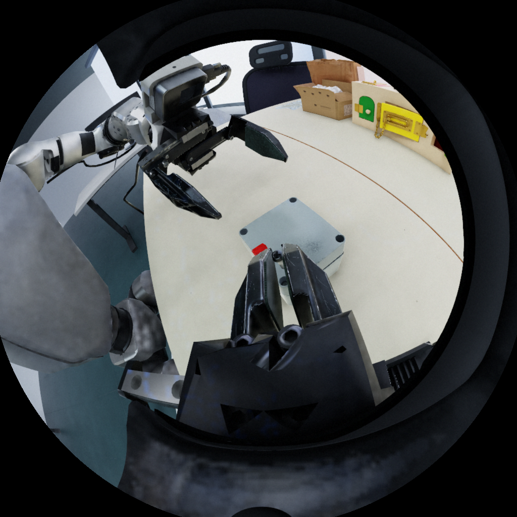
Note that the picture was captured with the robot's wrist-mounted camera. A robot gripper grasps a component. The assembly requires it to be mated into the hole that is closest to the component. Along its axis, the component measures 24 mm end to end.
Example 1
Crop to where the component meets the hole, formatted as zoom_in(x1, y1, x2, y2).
zoom_in(220, 210, 320, 310)
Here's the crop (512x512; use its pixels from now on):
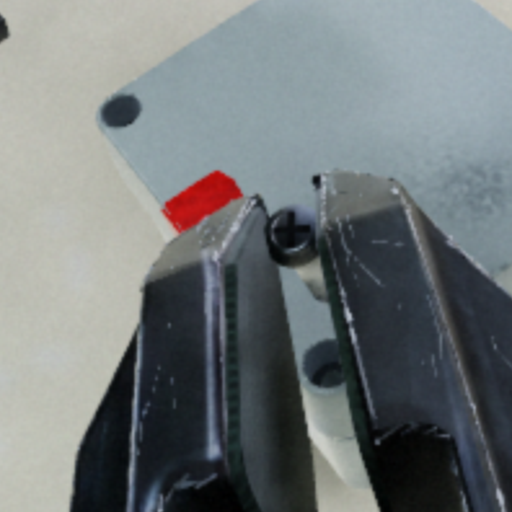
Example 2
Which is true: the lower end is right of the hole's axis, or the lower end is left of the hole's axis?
Right
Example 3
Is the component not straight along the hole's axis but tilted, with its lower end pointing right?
Yes
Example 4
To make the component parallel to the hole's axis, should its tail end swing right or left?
Right
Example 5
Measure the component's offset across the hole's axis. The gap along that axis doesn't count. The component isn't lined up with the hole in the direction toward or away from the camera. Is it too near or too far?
Too near
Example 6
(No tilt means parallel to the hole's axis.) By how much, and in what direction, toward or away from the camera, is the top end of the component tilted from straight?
9.4° toward the camera
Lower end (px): (328, 290)
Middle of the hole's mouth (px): (328, 362)
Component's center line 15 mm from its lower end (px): (307, 255)
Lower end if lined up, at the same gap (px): (305, 289)
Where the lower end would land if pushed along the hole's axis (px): (347, 363)
